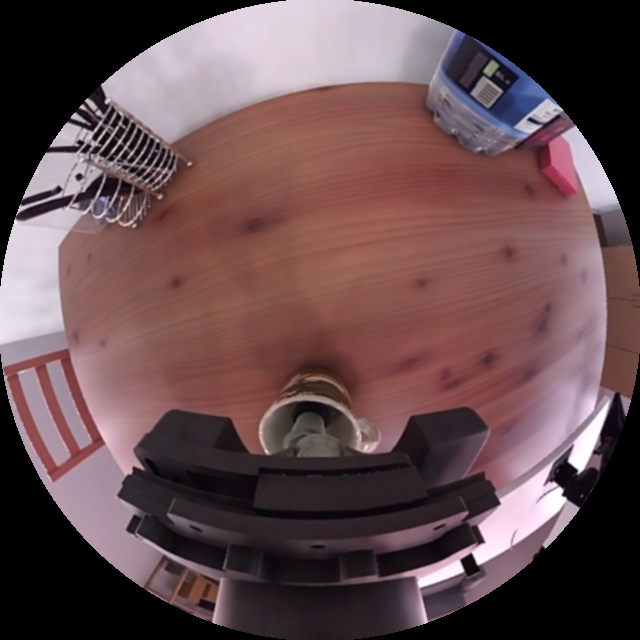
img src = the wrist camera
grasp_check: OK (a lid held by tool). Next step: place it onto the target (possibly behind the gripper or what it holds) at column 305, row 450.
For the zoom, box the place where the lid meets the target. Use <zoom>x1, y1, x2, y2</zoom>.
<zoom>240, 370, 380, 510</zoom>
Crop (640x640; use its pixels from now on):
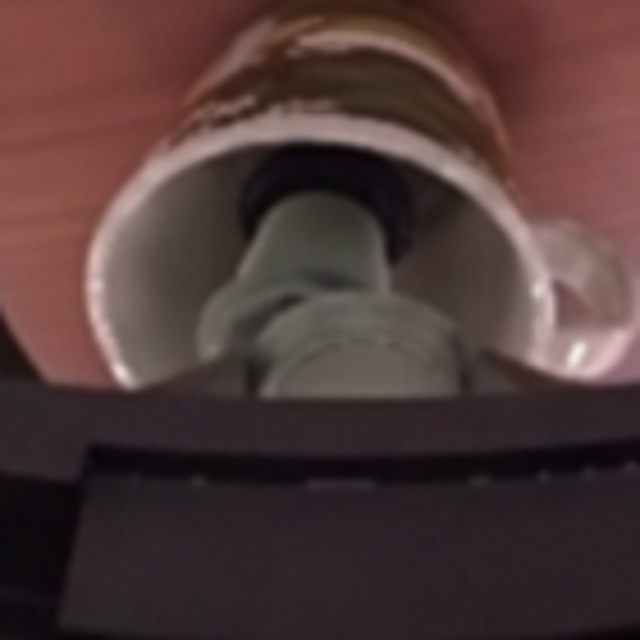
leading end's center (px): (361, 388)
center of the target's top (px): (300, 367)
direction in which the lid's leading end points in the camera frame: [-0.02, 0.05, 1.00]
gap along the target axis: 8 mm
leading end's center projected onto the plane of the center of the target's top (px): (363, 357)
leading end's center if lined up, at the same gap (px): (295, 398)
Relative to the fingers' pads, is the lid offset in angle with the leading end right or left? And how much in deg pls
Hard to tell from this view: somewhere between 25.0° left and 34.0° right. A closer look or another angle would help.
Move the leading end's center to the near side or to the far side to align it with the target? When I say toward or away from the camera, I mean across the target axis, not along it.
far side
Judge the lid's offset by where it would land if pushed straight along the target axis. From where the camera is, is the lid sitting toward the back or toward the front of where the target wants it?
front
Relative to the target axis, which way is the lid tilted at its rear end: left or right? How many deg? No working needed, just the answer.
2.7° right
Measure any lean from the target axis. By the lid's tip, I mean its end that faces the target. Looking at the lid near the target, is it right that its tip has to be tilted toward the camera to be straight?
Yes
